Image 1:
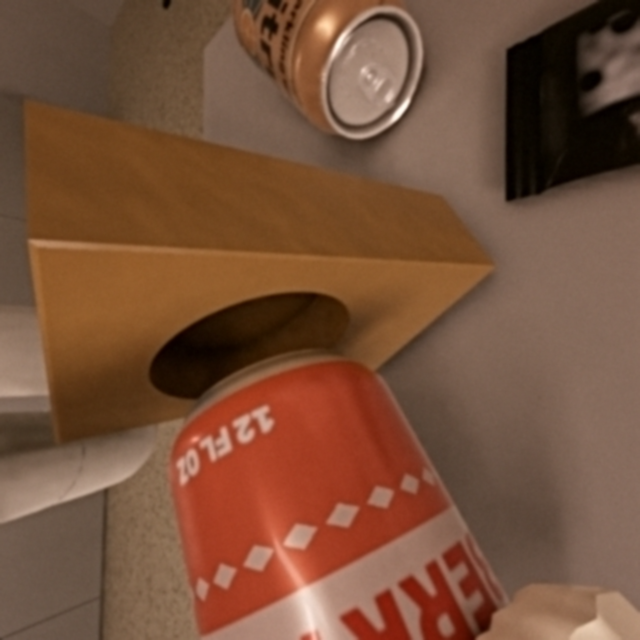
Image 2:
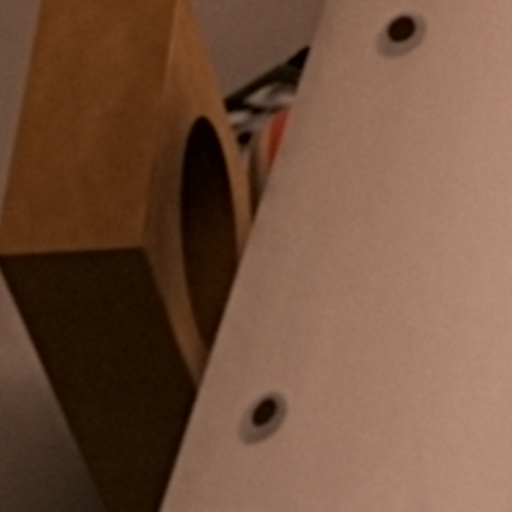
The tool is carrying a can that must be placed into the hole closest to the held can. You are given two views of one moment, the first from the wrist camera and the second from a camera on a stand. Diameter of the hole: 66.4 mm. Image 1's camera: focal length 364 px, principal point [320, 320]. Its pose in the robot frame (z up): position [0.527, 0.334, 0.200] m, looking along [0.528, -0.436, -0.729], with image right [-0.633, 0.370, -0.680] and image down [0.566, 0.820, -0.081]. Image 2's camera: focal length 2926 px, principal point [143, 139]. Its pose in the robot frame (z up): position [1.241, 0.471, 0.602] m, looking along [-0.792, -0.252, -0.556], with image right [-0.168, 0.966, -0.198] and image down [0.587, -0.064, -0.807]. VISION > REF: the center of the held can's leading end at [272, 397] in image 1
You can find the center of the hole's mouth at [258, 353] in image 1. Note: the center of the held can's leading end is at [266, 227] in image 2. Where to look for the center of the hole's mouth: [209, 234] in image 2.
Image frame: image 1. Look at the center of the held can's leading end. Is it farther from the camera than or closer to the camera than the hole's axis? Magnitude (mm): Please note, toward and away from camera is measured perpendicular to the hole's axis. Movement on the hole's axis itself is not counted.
closer, 1 mm
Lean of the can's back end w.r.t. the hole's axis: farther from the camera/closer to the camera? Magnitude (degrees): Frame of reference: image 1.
closer, 4°
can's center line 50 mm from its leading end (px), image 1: [341, 579]
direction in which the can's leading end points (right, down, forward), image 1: [-0.39, -0.77, 0.50]
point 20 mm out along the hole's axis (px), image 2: [280, 230]
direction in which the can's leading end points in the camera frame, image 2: [-0.97, 0.13, 0.21]
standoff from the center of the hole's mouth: 16 mm
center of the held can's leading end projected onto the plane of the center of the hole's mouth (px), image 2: [209, 230]
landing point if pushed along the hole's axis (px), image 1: [257, 352]
